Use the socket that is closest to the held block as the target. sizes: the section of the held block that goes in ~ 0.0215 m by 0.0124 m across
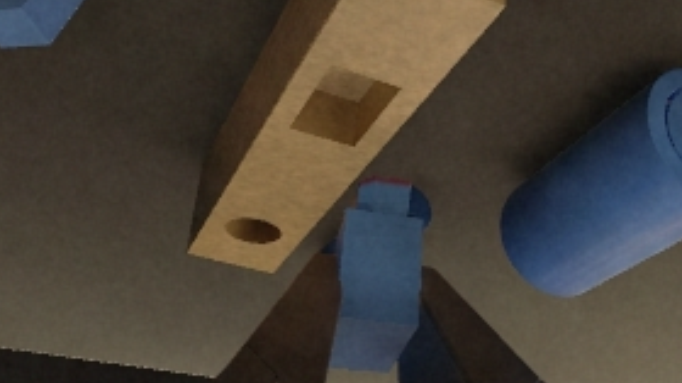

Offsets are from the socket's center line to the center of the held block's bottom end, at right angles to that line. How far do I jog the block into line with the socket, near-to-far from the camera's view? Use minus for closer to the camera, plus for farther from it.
+5 mm
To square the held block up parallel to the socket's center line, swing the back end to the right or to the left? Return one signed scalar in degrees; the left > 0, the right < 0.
0.2
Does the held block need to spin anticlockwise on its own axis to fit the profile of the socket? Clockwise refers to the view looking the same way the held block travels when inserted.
no
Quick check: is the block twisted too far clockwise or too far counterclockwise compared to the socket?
counterclockwise
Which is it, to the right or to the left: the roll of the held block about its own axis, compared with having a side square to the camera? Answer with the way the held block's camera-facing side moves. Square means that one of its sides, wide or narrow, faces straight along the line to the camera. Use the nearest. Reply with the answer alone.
right
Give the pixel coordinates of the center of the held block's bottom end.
[376, 203]
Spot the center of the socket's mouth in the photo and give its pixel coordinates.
[343, 108]
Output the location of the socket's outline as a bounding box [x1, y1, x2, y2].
[289, 64, 402, 147]
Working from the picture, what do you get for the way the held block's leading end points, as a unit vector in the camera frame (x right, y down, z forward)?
[0.05, -0.87, 0.48]
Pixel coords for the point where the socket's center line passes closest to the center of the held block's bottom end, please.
[332, 211]
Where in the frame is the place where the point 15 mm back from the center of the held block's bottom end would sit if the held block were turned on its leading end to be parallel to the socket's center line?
[370, 282]
